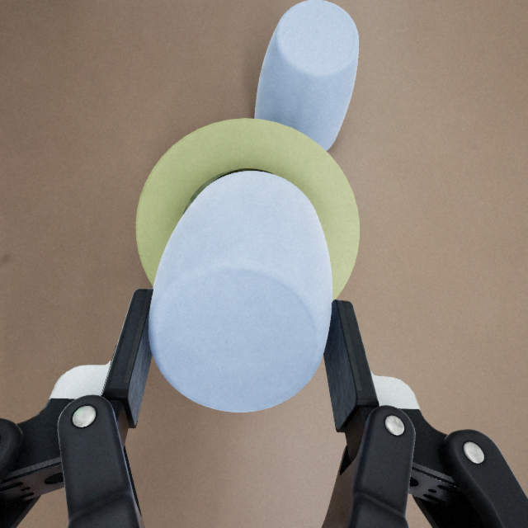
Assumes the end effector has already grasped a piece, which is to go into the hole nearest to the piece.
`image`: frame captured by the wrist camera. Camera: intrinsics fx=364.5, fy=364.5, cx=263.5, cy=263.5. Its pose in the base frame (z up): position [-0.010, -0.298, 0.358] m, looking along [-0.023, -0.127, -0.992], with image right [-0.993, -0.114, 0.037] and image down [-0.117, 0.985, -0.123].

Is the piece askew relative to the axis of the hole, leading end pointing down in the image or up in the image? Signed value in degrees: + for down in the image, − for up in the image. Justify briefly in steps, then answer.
Leading end at [252, 241]
50 mm back along its center line: [247, 274]
If it were straight, that would be at [246, 263]
The difference has a component of 11.1 px down in the image
At about 2.21 px/mm, that's 11.1 / 2.21 = 5.0 mm
Its back end leans asin(5.0 / 50) = 6° that way, so its leading end points up in the image
Final answer: -6

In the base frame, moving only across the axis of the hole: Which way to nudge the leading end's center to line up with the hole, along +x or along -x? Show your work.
Move right ≈ -3.3 mm, along [-0.99, -0.11, 0.05]
Move down in the image ≈ -0.6 mm, along [-0.12, 0.92, -0.37]
x: -3.3 × -0.99 + -0.6 × -0.12 = 3.3 mm
Final answer: +x

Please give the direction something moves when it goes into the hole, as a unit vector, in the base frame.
[-0.01, -0.37, -0.93]

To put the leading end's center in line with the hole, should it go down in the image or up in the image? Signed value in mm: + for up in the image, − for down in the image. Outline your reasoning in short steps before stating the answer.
Leading end at [252, 241], hole at [247, 237]
Gap along the axis ≈ 7.0 mm
Pushed straight in, it lands at [252, 239]
Its miss has a component of 1.1 px down in the image
Scale that way ≈ 1.69 px/mm
Offset = 1.1 / 1.69 = 0.7 mm
Final answer: 0.7

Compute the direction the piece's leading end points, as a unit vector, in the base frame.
[0.00, -0.46, -0.89]

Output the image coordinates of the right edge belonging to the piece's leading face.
[321, 241]

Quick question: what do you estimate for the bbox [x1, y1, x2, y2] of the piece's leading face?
[183, 171, 320, 303]

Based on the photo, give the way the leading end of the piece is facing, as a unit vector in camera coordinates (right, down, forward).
[0.02, -0.35, 0.94]

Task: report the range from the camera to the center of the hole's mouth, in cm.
21.4 cm

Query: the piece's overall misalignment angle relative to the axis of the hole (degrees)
6
